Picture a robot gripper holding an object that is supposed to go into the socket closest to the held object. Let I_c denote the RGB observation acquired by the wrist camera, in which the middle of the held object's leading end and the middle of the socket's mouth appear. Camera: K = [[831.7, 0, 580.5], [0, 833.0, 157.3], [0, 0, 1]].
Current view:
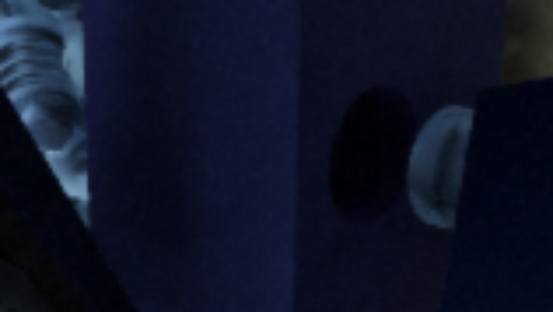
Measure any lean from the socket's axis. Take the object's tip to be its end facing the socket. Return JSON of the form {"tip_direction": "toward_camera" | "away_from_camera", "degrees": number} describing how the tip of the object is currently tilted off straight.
{"tip_direction": "away_from_camera", "degrees": 5}
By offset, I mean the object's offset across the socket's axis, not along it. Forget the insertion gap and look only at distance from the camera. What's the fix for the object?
Move it toward the camera.
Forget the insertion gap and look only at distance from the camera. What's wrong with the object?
Too far from the camera.
